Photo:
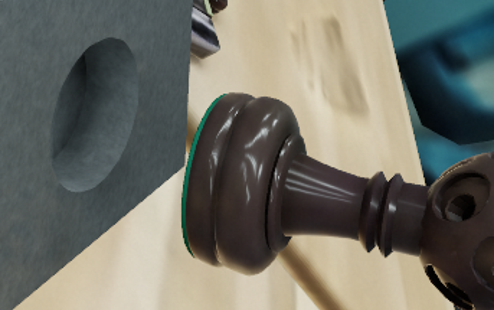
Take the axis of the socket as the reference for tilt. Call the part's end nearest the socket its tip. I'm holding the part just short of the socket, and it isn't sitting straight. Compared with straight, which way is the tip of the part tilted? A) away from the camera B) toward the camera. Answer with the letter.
B

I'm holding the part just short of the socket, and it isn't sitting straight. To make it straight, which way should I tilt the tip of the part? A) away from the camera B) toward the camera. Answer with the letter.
A

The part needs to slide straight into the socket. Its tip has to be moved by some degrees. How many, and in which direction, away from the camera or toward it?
3 degrees, away from the camera.

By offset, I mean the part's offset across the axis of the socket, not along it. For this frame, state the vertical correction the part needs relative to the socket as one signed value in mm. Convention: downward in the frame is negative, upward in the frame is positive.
+4.3 mm

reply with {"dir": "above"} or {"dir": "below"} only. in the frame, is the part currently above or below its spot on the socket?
{"dir": "below"}

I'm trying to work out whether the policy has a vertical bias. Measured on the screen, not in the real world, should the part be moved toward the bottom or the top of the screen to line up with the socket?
Top

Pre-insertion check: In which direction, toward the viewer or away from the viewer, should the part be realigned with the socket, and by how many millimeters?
Away from the viewer, 1.3 mm

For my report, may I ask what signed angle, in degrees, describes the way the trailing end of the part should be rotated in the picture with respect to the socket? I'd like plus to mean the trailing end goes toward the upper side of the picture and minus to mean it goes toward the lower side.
-5°

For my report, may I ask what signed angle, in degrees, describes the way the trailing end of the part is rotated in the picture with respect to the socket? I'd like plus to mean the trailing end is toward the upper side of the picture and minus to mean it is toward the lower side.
+5°
